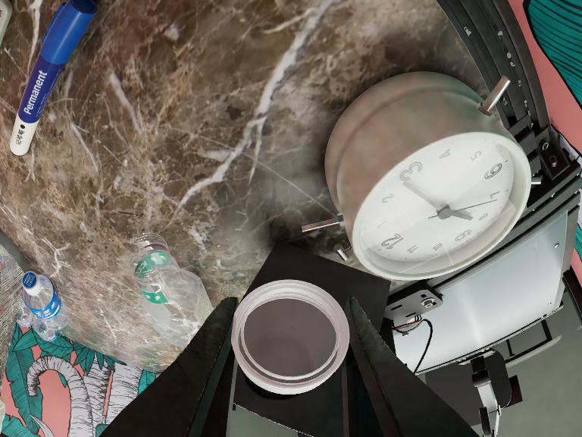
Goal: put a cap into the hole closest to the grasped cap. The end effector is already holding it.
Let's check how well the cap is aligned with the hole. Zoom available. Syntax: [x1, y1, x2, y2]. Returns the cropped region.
[200, 217, 420, 437]
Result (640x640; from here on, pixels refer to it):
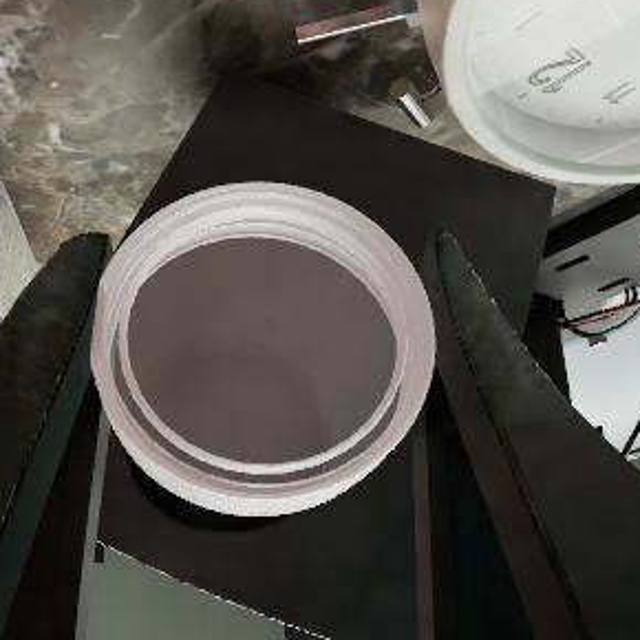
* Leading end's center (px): [256, 365]
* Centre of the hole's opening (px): [226, 432]
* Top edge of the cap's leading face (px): [257, 230]
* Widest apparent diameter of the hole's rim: 210 px
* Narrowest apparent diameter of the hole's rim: 194 px
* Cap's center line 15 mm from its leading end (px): [264, 329]
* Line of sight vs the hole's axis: 13 deg
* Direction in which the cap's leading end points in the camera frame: [-0.07, 0.69, 0.72]
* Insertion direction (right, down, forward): [-0.06, 0.70, 0.71]
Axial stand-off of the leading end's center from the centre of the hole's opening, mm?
Can't tell exactly from nearly end-on: probably 48 to 65 mm. A side view would settle it.
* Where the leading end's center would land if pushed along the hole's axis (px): [242, 452]
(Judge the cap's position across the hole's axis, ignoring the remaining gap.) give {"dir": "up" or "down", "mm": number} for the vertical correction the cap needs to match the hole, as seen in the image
{"dir": "up", "mm": 4.3}
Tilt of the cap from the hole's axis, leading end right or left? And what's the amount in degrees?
Left, 1 deg
